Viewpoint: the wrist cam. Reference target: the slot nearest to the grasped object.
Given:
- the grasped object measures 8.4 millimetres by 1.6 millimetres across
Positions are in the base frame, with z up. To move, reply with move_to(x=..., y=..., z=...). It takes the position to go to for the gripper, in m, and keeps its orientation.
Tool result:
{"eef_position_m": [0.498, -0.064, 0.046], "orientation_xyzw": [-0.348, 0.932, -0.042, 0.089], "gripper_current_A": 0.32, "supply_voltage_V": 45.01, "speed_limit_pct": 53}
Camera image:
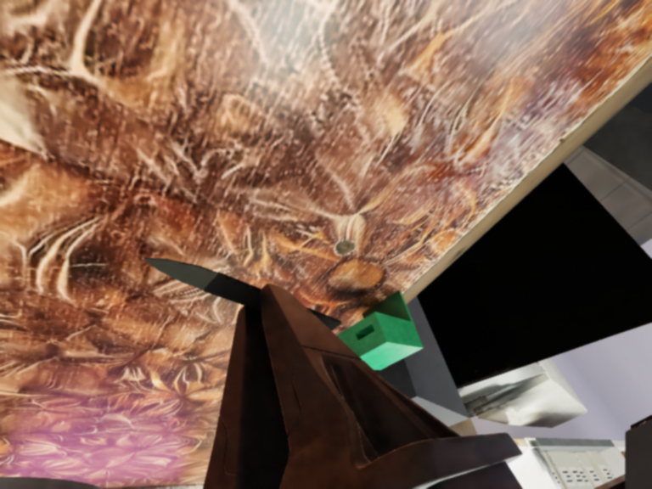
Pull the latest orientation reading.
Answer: [-0.348, 0.932, -0.042, 0.089]
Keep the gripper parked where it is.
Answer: move_to(x=0.498, y=-0.064, z=0.046)
